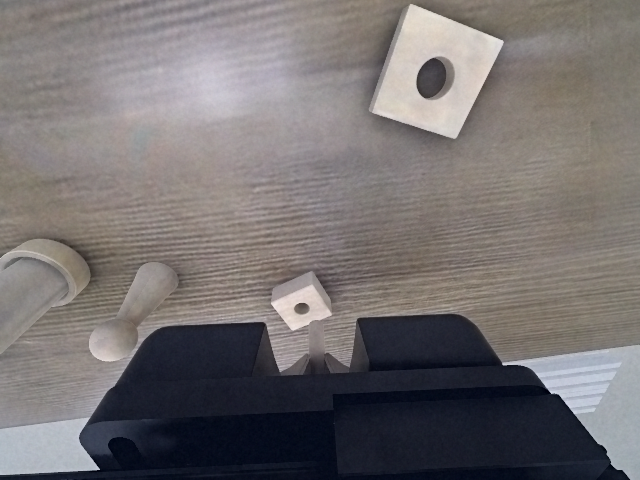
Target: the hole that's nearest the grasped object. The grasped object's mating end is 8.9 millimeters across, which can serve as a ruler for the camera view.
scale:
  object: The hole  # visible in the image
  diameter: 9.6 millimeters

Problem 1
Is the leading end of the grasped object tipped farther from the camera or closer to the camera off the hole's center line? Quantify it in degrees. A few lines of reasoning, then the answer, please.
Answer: If it were straight, the grasped object would be seen about 46° from end-on
It's seen about 47° from end-on
Its tail end leans 47 - 46 = 1° farther from the camera, so its leading end points closer to the camera
Final answer: closer, 1°

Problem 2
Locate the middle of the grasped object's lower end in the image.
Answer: (316, 324)

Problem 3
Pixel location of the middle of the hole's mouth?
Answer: (301, 309)

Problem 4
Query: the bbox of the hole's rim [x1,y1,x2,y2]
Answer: [294, 303, 309, 314]

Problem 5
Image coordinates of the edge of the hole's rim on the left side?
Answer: (294, 309)

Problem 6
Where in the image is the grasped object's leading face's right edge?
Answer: (323, 324)

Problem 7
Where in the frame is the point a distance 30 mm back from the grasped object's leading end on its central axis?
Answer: (317, 370)

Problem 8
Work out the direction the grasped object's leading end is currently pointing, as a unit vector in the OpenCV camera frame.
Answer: [-0.03, -0.51, 0.86]

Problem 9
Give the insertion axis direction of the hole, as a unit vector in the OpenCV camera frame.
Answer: [-0.05, -0.49, 0.87]

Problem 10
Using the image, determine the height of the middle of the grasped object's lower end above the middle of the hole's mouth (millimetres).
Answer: 16.4 mm

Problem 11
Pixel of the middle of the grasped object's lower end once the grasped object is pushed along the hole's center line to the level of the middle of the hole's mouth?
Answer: (315, 305)

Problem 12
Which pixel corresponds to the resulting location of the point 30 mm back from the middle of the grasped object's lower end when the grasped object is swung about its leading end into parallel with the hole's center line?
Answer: (318, 369)
